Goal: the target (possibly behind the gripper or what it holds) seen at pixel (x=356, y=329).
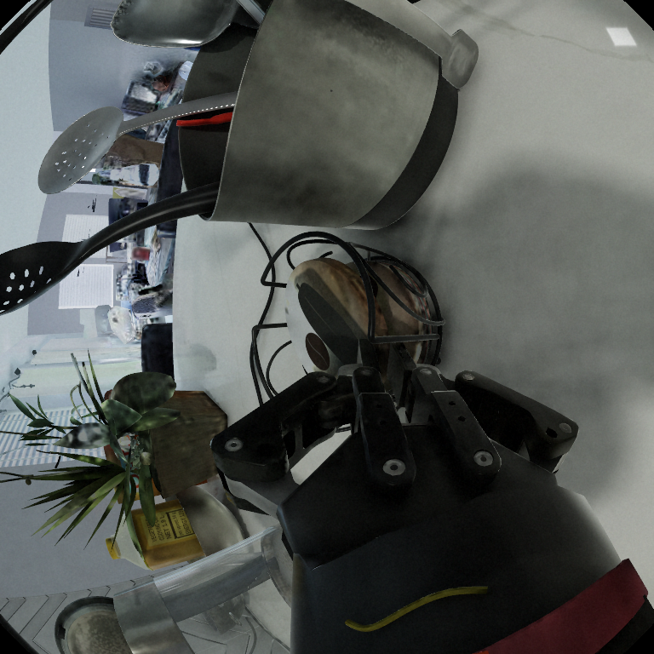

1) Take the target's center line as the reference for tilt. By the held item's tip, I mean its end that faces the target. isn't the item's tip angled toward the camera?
yes
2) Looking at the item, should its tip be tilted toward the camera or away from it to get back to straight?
away
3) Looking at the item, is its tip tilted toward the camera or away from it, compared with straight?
toward
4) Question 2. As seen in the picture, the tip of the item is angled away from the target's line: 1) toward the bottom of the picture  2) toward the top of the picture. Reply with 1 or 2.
2
